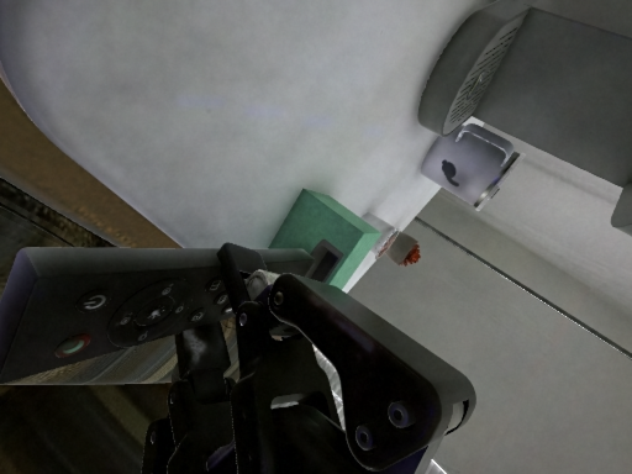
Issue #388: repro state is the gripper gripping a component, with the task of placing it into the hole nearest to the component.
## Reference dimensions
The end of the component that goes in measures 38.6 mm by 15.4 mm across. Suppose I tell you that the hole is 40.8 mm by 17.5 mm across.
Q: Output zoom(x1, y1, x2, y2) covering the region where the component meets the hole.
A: zoom(80, 80, 390, 390)
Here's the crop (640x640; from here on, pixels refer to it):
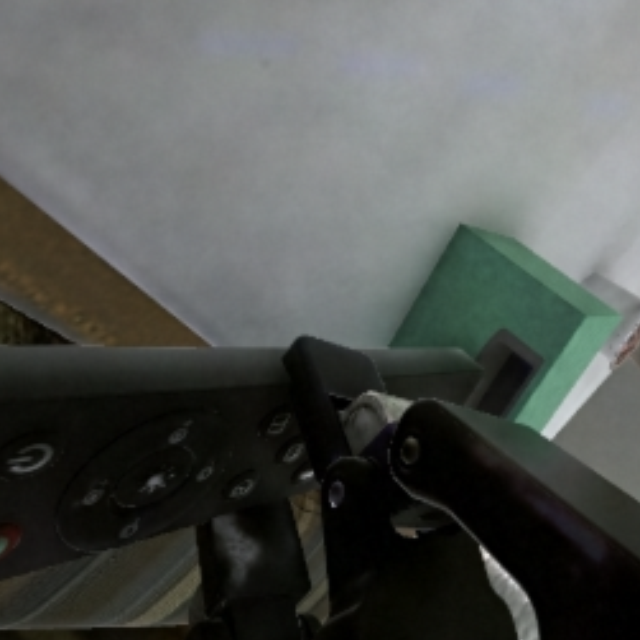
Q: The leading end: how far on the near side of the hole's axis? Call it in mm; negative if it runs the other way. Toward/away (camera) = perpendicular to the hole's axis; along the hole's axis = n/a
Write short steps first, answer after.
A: Leading end at (444, 400), hole at (483, 398)
Gap along the axis ≈ 2.0 mm
Pushed straight in, it lands at (447, 399)
Its miss has a component of 35.8 px to the far side
Scale that way ≈ 2.44 px/mm
Offset = 35.8 / 2.44 = 14.7 mm
Answer: -14.7
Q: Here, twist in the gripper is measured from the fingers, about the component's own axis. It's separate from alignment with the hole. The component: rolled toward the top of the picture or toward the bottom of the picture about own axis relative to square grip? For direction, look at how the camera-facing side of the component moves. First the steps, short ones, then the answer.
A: Across its leading end, its midline runs from (430, 387) to (459, 413)
Square in the fingers, that would run from (431, 384) to (457, 416)
So it's rolled about 9° toward the top of the picture
Answer: up
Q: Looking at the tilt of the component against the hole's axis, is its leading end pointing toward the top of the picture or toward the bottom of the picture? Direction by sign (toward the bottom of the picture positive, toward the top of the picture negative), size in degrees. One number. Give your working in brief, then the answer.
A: Leading end at (444, 400)
50 mm back along its center line: (352, 413)
If it were straight, that would be at (353, 422)
The difference has a component of 9.1 px toward the top of the picture
At about 3.55 px/mm, that's 9.1 / 3.55 = 2.6 mm
Its tail end leans asin(2.6 / 50) = 3° that way, so its leading end points toward the bottom of the picture
Answer: +3
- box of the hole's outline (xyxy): [437, 336, 534, 458]
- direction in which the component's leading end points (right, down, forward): [0.46, 0.04, 0.89]
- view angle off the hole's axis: 28°
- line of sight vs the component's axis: 32°
